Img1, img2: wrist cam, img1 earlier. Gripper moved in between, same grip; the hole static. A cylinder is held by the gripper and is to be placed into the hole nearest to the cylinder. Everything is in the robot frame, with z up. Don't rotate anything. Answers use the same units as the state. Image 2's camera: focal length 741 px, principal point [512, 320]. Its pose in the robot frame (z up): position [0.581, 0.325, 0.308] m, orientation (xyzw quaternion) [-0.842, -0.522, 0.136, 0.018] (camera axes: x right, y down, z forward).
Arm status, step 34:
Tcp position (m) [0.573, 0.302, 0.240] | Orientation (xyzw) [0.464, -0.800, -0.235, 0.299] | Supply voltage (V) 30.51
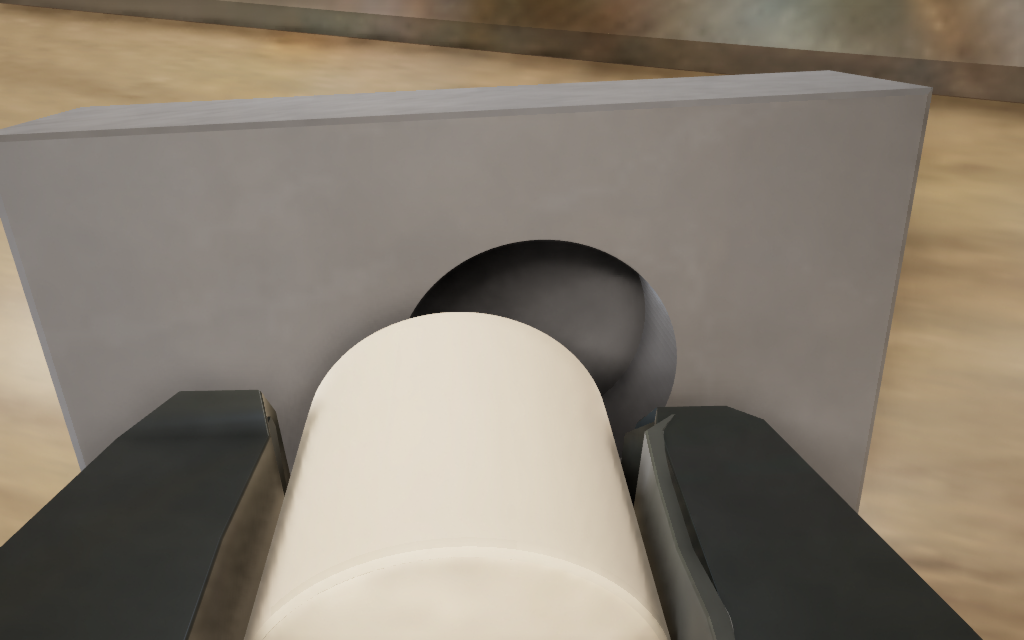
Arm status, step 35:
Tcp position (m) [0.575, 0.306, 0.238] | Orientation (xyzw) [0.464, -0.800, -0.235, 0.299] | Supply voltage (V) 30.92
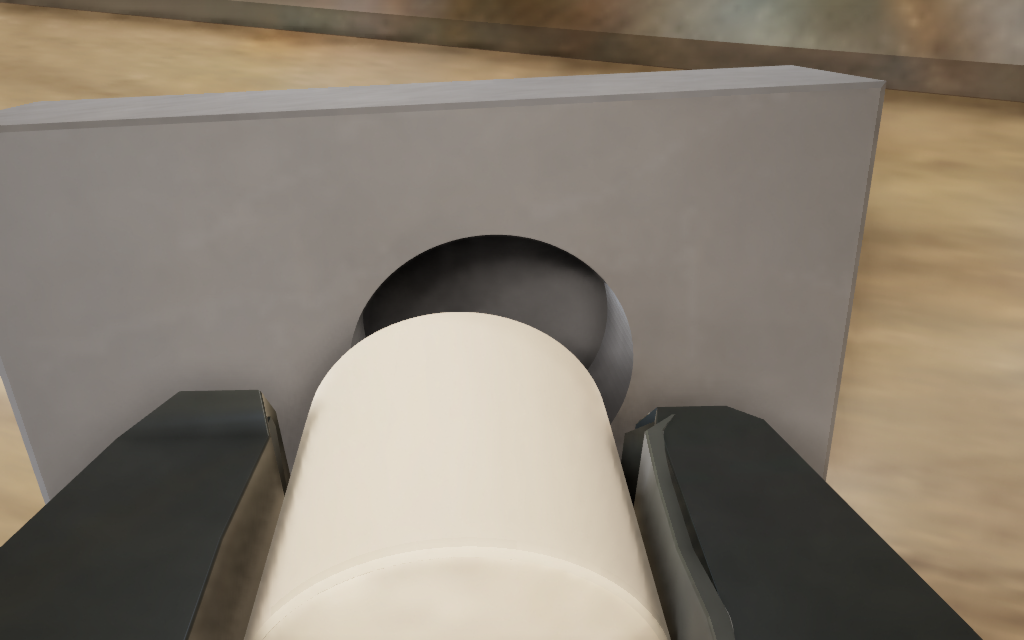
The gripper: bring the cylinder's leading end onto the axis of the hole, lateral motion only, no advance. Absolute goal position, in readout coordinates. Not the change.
[0.575, 0.311, 0.238]
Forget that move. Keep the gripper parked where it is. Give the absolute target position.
[0.575, 0.306, 0.238]
